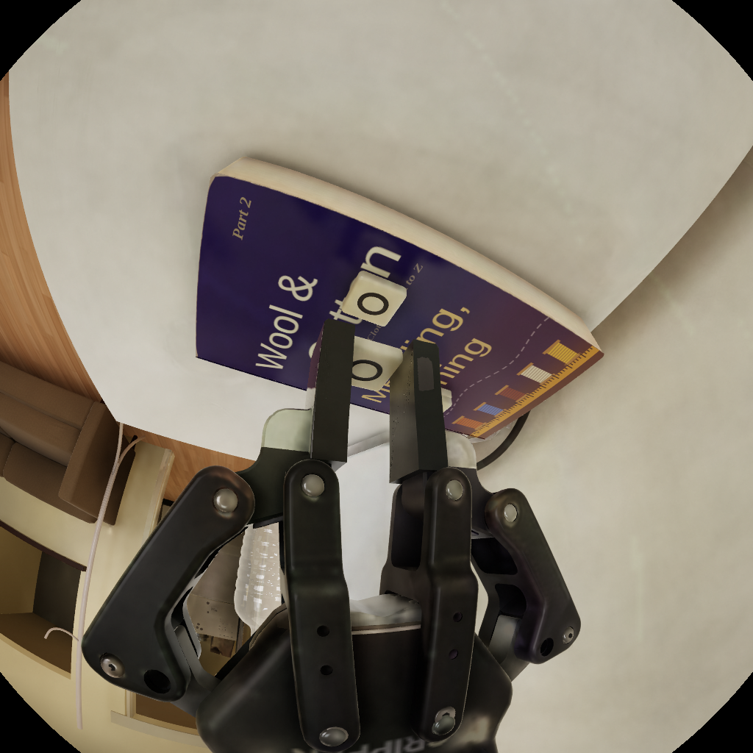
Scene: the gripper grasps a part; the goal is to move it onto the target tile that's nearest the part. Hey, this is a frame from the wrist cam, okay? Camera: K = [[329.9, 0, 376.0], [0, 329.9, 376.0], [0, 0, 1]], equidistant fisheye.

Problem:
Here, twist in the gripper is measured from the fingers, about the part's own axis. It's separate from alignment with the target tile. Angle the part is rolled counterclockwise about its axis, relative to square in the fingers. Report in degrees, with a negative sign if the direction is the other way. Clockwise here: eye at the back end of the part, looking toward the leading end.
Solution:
-5
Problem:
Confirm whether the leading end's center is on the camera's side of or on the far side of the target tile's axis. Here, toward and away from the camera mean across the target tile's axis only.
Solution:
Far side
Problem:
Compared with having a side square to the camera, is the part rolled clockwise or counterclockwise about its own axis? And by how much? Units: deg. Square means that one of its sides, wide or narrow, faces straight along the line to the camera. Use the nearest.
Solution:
Clockwise, 24°
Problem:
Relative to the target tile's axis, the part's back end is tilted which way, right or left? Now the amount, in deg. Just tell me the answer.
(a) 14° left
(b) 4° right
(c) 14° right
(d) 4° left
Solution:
b
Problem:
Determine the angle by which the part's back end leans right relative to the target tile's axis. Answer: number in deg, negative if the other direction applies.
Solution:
4
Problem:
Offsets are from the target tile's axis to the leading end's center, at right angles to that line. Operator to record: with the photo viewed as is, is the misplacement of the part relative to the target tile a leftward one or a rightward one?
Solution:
Leftward
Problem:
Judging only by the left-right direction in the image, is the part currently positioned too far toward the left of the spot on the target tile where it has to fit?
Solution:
Yes
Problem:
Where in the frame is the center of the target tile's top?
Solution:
(373, 303)
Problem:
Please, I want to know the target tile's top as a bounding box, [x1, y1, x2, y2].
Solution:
[339, 275, 408, 328]
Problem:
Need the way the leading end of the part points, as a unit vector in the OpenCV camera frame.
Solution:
[-0.04, -0.79, 0.61]
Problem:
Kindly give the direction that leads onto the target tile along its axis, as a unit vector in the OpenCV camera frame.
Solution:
[0.04, -0.80, 0.60]
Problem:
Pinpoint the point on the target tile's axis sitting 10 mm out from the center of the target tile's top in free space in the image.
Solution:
(372, 322)
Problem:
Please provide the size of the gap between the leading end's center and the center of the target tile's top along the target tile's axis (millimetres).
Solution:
25.3 mm
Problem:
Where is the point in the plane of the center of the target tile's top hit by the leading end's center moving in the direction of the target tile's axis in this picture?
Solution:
(368, 309)
